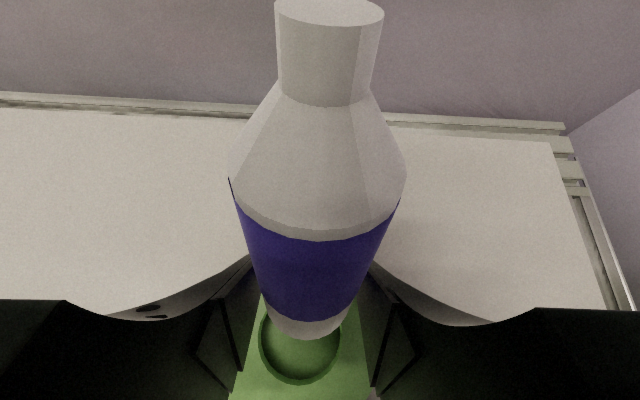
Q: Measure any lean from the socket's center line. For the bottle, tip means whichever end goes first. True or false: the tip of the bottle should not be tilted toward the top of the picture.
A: False

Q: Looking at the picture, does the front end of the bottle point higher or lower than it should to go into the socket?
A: lower

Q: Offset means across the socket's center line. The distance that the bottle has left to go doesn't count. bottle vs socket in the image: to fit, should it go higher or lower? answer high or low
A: low

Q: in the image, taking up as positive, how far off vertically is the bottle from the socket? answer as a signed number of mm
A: +24.8 mm

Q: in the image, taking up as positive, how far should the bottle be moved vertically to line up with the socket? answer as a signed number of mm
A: -24.8 mm

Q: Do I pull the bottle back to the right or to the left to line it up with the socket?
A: left
